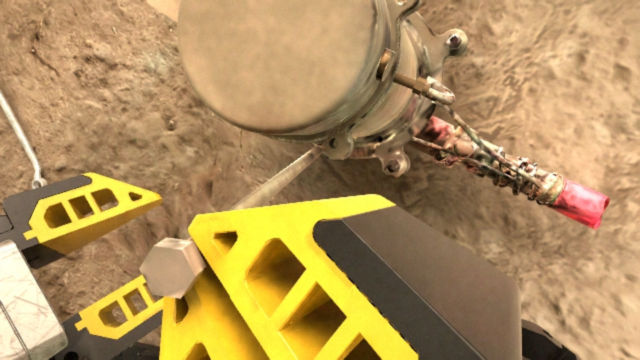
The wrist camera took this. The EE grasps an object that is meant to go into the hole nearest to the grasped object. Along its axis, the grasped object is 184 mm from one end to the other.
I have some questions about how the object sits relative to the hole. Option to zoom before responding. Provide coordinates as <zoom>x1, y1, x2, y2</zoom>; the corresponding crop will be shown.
<zoom>260, 100, 360, 200</zoom>
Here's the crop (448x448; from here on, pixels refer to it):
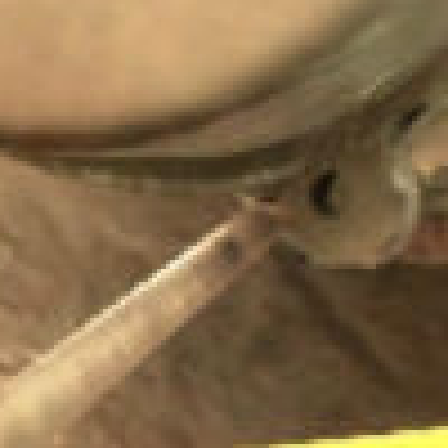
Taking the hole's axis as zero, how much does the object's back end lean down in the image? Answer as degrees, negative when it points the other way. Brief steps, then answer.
Leading end at [271, 217]
50 mm back along its center line: [197, 277]
If it were straight, that would be at [137, 233]
The difference has a component of 42.6 px down in the image
At about 9.83 px/mm, that's 42.6 / 9.83 = 4.3 mm
Its back end leans asin(4.3 / 50) = 5° that way, so its leading end points up in the image
Final answer: 5
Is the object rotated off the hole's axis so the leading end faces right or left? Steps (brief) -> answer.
Leading end at [271, 217]
50 mm back along its center line: [197, 277]
If it were straight, that would be at [137, 233]
The difference has a component of 57.8 px right
At about 9.33 px/mm, that's 57.8 / 9.33 = 6.2 mm
Its back end leans asin(6.2 / 50) = 7° that way, so its leading end points left
Final answer: Left
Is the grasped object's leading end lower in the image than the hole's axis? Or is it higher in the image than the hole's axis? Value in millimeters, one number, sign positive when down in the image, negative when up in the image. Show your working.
Leading end at [271, 217], hole at [332, 195]
Gap along the axis ≈ 3.8 mm
Pushed straight in, it lands at [279, 216]
Its miss has a component of 20.9 px down in the image
Scale that way ≈ 7.98 px/mm
Offset = 20.9 / 7.98 = 2.6 mm
Final answer: 2.6
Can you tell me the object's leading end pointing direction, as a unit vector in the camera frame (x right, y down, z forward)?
[0.15, -0.19, 0.97]
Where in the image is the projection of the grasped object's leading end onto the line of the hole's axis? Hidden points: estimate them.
[325, 196]
